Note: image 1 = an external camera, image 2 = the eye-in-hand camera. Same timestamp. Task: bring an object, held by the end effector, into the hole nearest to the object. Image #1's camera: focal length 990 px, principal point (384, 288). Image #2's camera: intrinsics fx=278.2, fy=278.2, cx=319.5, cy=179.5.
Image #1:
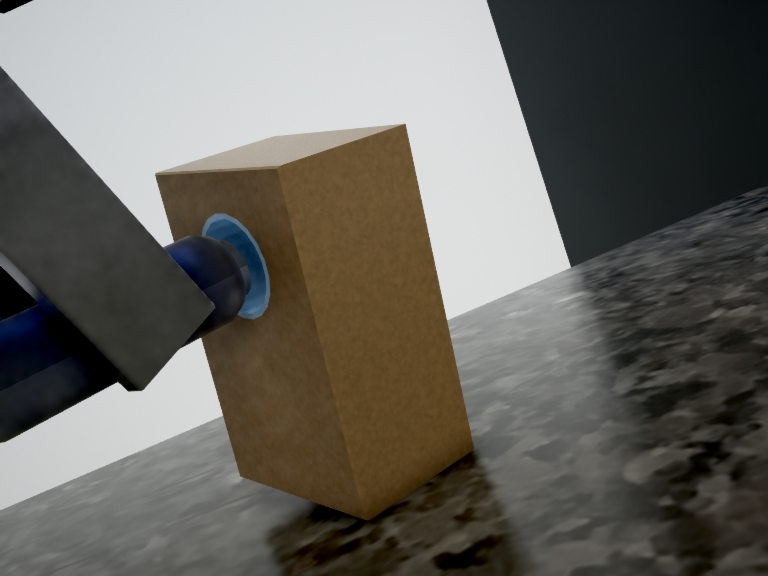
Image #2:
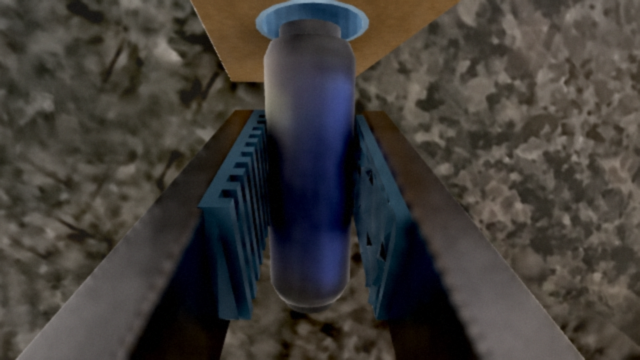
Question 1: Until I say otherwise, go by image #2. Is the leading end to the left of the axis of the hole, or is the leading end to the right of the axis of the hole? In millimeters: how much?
Left, 0.6 mm

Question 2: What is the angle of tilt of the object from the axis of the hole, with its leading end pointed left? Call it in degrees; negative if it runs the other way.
-1

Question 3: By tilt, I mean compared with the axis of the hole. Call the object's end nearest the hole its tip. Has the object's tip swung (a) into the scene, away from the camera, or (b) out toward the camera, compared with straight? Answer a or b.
b
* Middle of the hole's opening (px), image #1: (234, 266)
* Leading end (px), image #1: (231, 268)
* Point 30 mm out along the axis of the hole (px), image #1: (119, 313)
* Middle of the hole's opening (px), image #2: (312, 27)
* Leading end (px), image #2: (310, 30)
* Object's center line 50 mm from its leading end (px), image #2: (310, 236)
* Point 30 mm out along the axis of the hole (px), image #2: (314, 159)
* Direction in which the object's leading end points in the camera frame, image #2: [0.01, -0.98, -0.20]
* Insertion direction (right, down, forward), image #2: [-0.01, -0.99, -0.13]
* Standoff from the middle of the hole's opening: 0.5 mm
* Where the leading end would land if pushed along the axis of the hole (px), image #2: (310, 27)
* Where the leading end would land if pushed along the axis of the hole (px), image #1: (233, 267)
